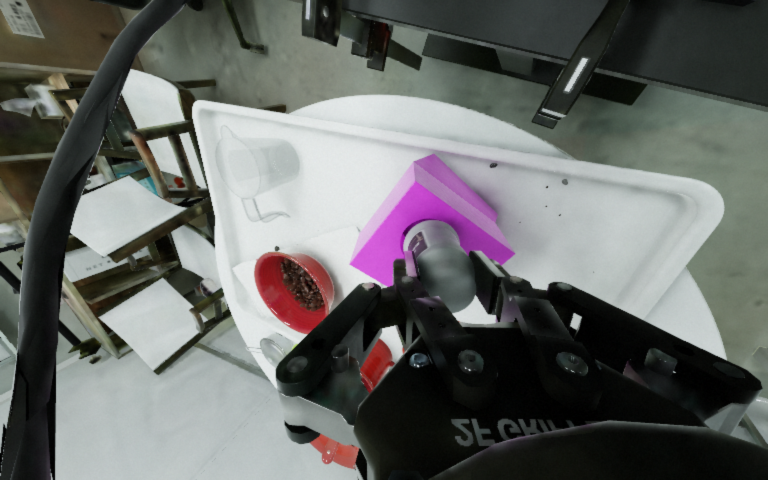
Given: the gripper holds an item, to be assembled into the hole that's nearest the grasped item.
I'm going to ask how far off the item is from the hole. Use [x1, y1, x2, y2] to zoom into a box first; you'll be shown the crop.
[330, 110, 560, 340]
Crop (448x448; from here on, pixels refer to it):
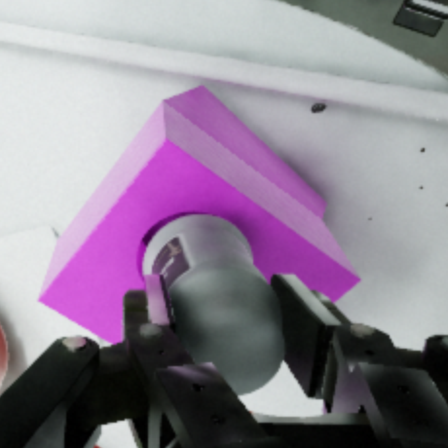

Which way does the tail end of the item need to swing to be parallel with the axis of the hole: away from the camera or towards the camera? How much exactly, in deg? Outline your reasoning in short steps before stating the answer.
If it were straight, the item would be seen about 32° from end-on
It's seen about 23° from end-on
Its tail end leans 32 - 23 = 9° towards the camera, so its leading end points away from the camera
Answer: away, 9 degrees

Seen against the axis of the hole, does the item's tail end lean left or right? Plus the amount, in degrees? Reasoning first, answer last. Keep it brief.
Leading end at (196, 265)
50 mm back along its center line: (221, 323)
If it were straight, that would be at (209, 347)
The difference has a component of 15.0 px right
At about 3.2 px/mm, that's 15.0 / 3.2 = 4.7 mm
Its tail end leans asin(4.7 / 50) = 5° that way, so its leading end points left
Answer: right, 5 degrees

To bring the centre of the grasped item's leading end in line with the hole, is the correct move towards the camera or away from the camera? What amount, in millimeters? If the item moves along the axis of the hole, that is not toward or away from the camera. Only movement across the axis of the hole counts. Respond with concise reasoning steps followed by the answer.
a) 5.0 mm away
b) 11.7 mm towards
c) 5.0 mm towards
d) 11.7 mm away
Leading end at (196, 265), hole at (190, 260)
Gap along the axis ≈ 12.7 mm
Pushed straight in, it lands at (194, 249)
Its miss has a component of 9.9 px towards the camera
Scale that way ≈ 1.99 px/mm
Offset = 9.9 / 1.99 = 5.0 mm
Answer: a
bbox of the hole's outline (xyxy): [136, 211, 246, 304]
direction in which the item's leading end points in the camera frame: [0.02, -0.34, 0.94]
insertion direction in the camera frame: [0.08, -0.51, 0.86]
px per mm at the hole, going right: 2.3
